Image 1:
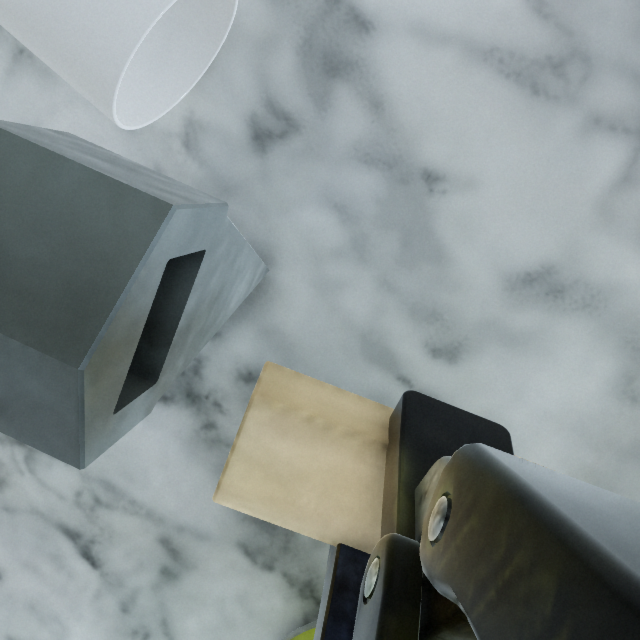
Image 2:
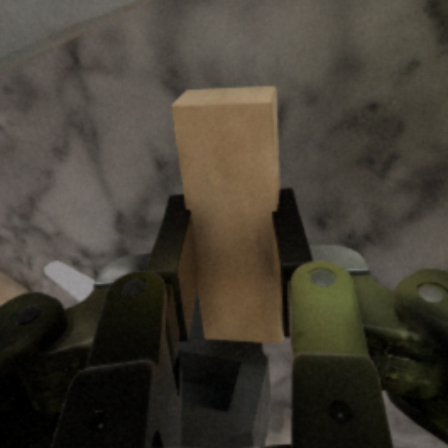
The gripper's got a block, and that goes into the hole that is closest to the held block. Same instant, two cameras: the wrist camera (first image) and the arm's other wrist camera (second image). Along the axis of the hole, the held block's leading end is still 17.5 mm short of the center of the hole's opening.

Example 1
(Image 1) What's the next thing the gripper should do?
Swing the block's tail end 4.0° toward the bottom of the picture and 5.1° toward the viewer, pivoting on its leading end. Turn it 6.6° clockwise, as seen from its tail end. Shift the block 10 mm toward the top of the picture and 16 mm toward the viewer. Then guide it straight in.

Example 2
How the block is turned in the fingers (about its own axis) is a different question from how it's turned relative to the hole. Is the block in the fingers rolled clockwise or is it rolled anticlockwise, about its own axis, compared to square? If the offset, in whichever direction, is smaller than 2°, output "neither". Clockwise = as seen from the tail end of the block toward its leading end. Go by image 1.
Clockwise

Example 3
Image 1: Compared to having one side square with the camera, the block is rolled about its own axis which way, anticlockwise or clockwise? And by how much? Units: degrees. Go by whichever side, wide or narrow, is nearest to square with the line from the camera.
Anticlockwise, 32.7°
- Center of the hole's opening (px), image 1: (161, 328)
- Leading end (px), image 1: (238, 428)
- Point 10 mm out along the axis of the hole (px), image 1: (215, 352)
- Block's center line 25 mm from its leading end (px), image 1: (360, 474)
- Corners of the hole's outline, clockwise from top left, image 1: (168, 259), (206, 249), (156, 383), (111, 416)
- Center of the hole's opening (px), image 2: (195, 377)
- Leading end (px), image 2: (246, 324)
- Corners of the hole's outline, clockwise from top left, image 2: (168, 348), (241, 362), (227, 412), (147, 394)
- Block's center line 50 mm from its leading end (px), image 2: (233, 186)
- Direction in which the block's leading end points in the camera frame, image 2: [0.08, 0.91, 0.41]
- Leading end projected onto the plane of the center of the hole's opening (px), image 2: (249, 359)
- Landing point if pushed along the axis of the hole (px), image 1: (156, 390)

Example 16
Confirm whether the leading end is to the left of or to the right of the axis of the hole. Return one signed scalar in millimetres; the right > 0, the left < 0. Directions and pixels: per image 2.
19

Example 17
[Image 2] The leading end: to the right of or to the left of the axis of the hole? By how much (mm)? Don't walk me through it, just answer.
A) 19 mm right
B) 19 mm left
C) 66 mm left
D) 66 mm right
A
